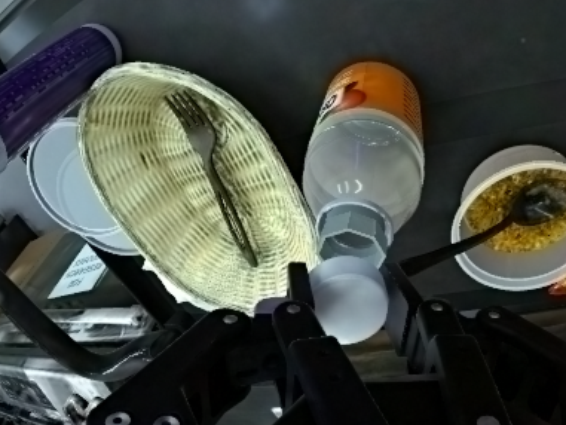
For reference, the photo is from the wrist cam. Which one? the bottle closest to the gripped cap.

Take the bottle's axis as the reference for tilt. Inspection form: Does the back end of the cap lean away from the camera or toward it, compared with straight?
The back end leans 16° toward the camera.
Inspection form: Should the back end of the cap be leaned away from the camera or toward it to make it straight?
The back end should be leaned 16° away from the camera.
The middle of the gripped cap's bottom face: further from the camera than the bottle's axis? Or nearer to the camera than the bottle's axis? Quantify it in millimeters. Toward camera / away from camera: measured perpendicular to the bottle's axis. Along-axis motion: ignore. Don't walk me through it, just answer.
further, 10.8 mm
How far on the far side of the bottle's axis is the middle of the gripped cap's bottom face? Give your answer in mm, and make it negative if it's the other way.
+10.8
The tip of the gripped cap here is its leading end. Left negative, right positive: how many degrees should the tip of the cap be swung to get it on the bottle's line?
11°
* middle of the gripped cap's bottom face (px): x=343, y=291
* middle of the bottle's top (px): x=350, y=255
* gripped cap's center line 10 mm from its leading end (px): x=345, y=306
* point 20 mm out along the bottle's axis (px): x=344, y=294
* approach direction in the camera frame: [0.28, -0.68, 0.68]
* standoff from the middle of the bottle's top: 10.2 mm
